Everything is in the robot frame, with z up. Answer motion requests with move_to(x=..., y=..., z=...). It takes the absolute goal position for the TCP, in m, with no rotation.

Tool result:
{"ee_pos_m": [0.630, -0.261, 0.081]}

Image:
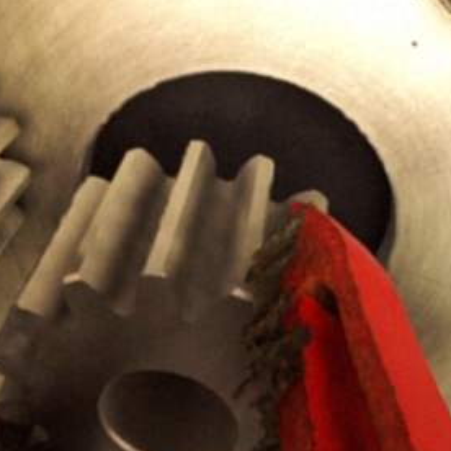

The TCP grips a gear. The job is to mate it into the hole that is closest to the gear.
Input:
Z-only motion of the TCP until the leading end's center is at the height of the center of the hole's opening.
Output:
move_to(x=0.630, y=-0.261, z=0.068)

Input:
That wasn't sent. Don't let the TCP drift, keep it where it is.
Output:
move_to(x=0.630, y=-0.261, z=0.081)
